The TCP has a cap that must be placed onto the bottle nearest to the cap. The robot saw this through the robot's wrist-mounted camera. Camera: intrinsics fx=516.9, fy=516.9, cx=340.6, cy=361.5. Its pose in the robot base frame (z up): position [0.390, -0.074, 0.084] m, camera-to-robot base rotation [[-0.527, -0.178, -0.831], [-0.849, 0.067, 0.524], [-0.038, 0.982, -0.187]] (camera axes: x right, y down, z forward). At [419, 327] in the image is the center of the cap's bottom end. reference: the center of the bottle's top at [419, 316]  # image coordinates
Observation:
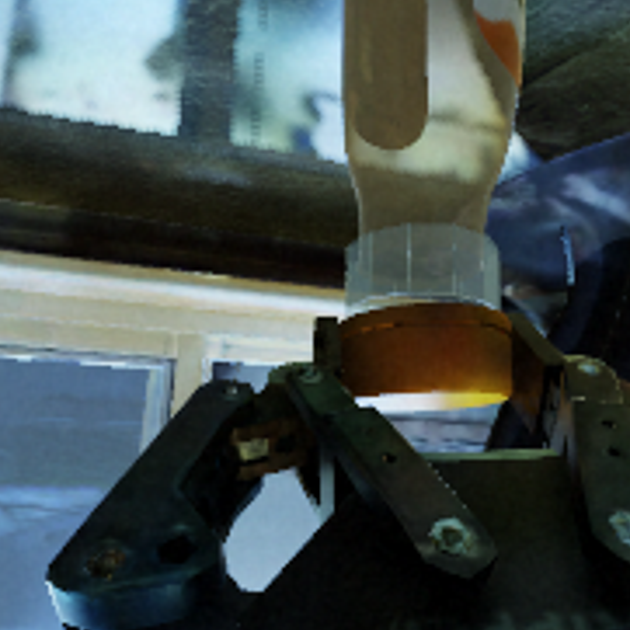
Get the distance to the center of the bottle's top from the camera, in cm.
16.5 cm

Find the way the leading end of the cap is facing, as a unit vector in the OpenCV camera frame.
[-0.02, -0.98, 0.20]

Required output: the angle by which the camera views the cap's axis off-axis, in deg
75.0°

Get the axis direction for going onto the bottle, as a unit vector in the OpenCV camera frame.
[0.04, -0.98, 0.19]

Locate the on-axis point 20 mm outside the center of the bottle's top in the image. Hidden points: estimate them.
[419, 379]

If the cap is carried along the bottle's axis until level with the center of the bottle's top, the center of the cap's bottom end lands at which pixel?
[419, 316]

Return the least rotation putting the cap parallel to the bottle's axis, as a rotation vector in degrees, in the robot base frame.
[-3, 1, 0]

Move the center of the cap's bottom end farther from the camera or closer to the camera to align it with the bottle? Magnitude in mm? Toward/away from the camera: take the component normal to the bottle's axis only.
Unclear from this view: somewhere between 9.0 mm closer and 8.0 mm farther. A closer look or another angle would help.

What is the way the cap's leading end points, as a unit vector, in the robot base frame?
[0.02, 0.05, -1.00]

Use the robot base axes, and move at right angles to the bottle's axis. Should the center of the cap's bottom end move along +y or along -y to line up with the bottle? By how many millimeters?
-y, 0.1 mm
